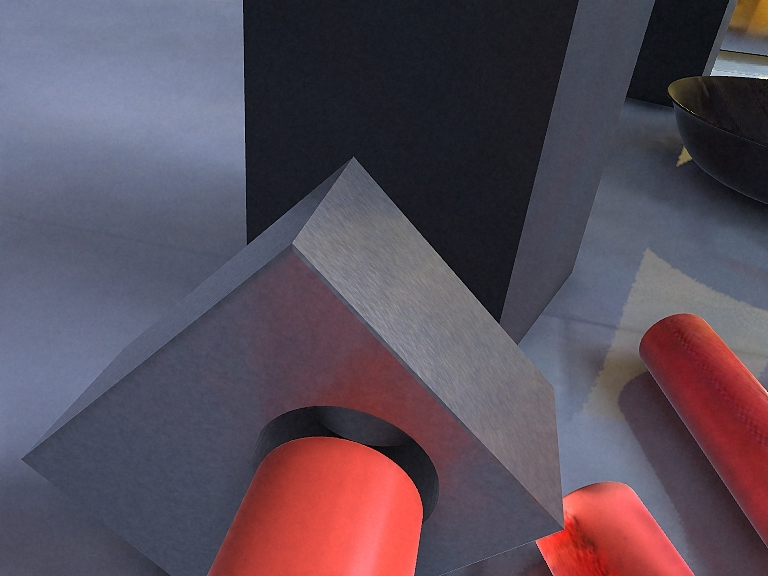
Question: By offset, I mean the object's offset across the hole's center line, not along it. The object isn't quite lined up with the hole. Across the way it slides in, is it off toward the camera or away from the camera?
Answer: away

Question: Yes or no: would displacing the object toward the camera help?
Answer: Yes
